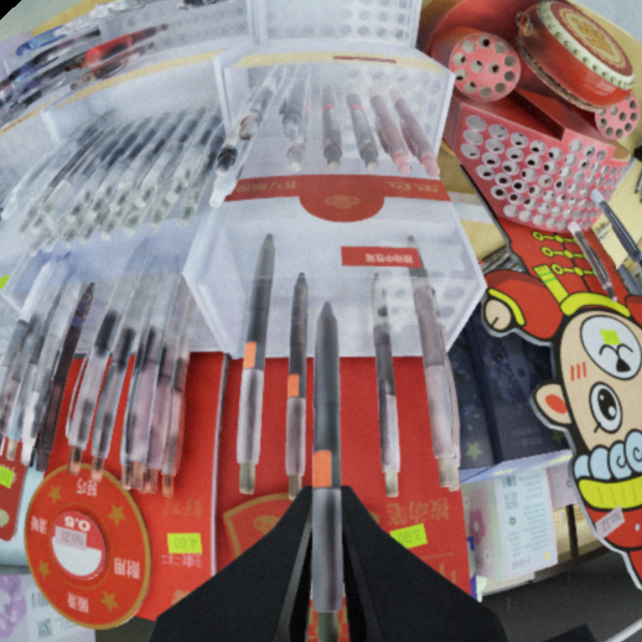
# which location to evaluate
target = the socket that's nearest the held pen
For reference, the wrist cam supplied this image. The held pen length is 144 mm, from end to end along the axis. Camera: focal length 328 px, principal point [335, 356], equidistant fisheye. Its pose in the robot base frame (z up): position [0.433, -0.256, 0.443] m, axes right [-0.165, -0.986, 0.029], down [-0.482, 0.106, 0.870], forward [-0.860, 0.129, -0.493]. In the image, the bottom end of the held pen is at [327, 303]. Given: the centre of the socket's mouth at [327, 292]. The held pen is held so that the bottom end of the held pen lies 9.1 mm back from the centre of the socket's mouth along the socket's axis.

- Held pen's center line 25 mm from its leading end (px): [326, 342]
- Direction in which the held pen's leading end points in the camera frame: [-0.01, -0.80, 0.59]
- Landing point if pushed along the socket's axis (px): [326, 289]

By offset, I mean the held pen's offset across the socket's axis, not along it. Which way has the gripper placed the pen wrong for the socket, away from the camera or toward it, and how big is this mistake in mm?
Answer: Toward the camera, 2.5 mm.

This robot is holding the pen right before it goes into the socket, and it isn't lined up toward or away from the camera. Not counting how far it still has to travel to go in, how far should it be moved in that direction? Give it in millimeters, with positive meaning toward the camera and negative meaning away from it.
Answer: -2.5 mm

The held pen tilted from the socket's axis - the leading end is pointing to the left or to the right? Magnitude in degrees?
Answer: 1° right

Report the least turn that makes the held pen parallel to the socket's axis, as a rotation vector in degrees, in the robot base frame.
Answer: [0, -7, 0]

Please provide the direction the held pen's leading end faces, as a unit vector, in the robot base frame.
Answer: [-0.12, 0.00, -0.99]

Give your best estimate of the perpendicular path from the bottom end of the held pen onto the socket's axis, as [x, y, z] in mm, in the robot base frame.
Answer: [-2.5, 0.3, 0.0]

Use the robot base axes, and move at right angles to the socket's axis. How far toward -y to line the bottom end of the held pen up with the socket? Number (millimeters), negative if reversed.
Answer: -0.3

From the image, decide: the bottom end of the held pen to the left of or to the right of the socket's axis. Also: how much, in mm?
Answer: 0.2 mm left

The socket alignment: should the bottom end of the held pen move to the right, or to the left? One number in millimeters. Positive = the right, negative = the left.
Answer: 0.2

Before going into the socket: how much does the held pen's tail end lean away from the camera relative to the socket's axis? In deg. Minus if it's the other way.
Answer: -7

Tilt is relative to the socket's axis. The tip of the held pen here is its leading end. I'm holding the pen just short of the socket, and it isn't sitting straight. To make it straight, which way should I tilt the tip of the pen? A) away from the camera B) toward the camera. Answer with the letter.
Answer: B
